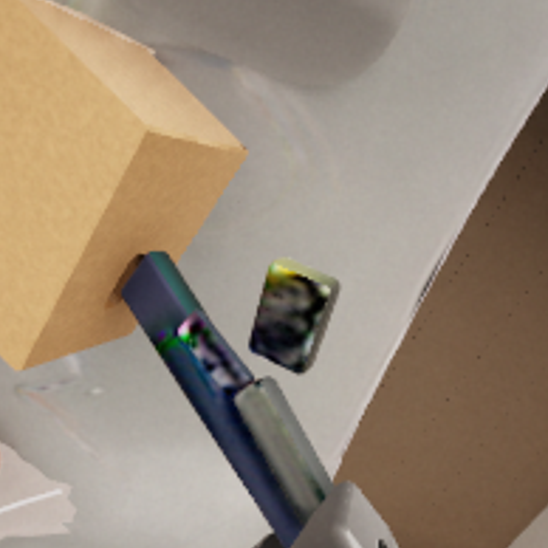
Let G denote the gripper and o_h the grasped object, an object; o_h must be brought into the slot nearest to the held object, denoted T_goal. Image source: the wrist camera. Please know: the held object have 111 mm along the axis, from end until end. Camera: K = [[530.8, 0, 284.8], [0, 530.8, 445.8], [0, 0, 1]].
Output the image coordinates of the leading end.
(140, 269)
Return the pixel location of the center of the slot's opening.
(126, 281)
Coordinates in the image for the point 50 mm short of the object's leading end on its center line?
(268, 472)
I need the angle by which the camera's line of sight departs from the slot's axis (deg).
68°
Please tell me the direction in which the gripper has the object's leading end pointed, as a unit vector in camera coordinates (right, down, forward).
[-0.53, -0.85, 0.03]
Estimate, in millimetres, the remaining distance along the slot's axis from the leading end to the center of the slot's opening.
2.5 mm
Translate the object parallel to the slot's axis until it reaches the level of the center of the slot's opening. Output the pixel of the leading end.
(132, 260)
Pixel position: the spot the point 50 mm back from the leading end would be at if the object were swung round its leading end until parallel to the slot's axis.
(312, 437)
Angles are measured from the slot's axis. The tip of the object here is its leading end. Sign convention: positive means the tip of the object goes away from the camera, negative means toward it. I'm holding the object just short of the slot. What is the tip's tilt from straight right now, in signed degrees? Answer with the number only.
3
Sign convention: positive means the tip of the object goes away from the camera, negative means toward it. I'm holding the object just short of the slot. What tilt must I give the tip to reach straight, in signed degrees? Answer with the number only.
-3
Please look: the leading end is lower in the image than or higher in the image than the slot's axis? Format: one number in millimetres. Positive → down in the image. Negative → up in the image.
-4.0
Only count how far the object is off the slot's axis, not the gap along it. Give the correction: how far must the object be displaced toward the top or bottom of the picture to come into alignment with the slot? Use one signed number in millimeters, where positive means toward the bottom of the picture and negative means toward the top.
+4.0 mm
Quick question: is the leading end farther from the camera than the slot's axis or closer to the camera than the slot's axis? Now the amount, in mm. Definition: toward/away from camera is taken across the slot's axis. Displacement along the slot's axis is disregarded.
Closer, 5.1 mm
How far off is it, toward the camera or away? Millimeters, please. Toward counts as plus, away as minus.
+5.1 mm
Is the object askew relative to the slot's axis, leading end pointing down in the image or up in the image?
Up
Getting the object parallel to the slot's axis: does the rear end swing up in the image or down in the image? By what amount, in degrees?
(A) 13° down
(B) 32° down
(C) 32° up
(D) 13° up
D
